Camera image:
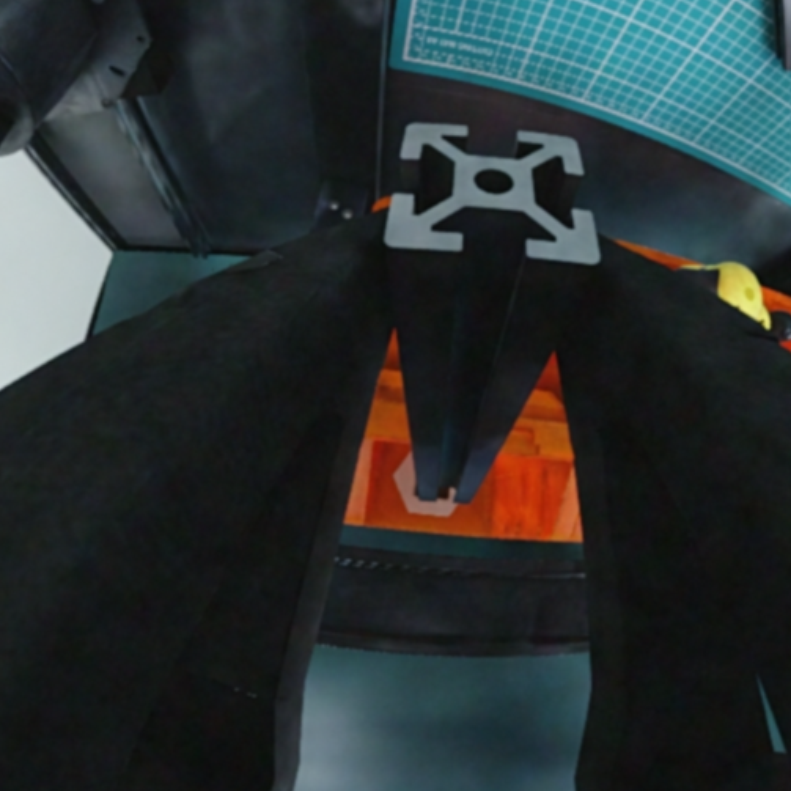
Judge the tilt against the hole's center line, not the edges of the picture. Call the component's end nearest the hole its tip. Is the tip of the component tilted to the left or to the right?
The tip is tilted to the left.
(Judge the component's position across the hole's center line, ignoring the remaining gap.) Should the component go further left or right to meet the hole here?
left
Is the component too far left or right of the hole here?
right
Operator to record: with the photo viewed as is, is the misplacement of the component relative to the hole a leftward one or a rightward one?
Rightward
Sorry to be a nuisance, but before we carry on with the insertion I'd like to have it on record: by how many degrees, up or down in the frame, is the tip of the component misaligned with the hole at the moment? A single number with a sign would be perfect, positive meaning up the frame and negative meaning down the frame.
-9°
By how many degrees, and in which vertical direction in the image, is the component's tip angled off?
9° down
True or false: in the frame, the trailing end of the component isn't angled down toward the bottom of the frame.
True
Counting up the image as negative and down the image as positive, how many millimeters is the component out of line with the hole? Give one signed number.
+2.9 mm
